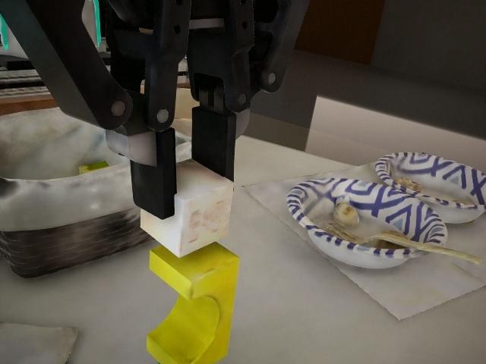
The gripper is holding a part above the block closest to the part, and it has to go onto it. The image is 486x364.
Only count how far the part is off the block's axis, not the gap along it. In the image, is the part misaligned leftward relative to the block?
Yes
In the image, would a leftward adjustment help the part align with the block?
No
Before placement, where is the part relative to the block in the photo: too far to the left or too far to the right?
It's too far to the left.
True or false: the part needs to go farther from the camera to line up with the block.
False
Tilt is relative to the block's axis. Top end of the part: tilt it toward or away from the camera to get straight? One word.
away
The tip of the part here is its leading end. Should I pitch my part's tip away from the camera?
No.
